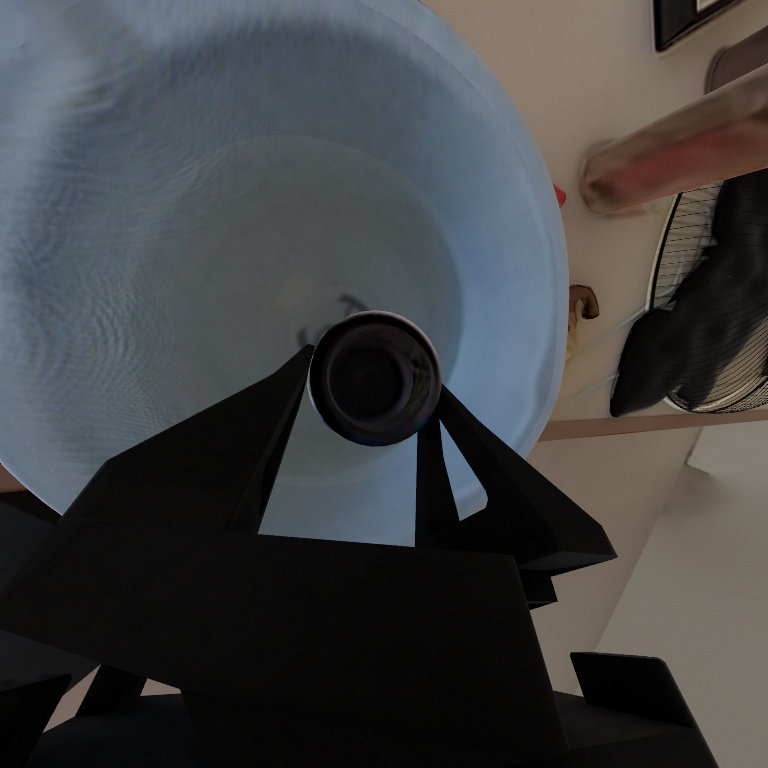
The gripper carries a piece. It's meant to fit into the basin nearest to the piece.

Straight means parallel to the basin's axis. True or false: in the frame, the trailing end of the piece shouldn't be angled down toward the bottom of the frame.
False

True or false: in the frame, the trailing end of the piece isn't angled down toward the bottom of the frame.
True

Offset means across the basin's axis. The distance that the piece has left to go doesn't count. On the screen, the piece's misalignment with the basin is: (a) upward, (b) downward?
(b) downward

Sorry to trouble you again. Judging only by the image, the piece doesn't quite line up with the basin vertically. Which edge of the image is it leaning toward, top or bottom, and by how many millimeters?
Bottom, 10 mm

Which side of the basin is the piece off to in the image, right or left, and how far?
Right, 3 mm
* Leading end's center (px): [369, 380]
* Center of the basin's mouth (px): [352, 352]
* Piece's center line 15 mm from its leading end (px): [377, 378]
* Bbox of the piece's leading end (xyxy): [307, 322, 423, 440]
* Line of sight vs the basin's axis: 15 deg
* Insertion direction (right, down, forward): [-0.32, -0.28, 0.91]
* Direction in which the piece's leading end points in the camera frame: [-0.28, 0.05, 0.96]
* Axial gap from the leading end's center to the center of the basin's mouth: 20 mm
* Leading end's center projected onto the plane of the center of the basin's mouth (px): [359, 370]
